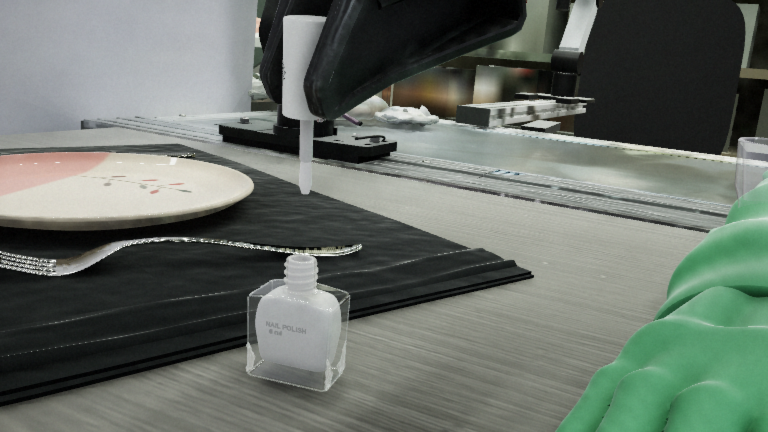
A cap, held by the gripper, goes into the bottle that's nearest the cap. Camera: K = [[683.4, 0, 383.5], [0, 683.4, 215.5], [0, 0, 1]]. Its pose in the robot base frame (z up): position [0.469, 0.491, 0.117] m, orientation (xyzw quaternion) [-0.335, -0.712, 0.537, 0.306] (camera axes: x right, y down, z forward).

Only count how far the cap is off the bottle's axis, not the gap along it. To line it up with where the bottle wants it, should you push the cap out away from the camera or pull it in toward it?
Push out
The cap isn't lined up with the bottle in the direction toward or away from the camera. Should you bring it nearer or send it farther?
Farther
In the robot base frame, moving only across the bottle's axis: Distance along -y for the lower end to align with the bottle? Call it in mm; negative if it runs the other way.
1.5
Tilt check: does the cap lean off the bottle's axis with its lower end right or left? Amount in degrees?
Right, 1°
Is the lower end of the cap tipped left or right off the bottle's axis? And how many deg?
Right, 1°
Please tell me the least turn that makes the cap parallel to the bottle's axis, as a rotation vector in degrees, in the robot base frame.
[4, -7, 0]
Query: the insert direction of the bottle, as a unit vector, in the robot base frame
[0.00, 0.00, -1.00]
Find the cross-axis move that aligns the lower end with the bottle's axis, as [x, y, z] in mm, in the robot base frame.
[-1.6, -1.5, 0.0]
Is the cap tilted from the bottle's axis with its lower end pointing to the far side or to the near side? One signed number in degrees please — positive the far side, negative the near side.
8
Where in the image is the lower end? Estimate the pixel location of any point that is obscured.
(305, 193)
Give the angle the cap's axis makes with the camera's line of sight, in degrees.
70°
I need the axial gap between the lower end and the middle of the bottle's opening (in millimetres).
23.7 mm
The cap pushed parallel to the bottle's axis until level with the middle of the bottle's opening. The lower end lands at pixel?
(301, 260)
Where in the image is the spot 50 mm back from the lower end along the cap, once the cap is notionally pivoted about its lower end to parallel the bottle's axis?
(312, 41)
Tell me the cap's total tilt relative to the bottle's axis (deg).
8°
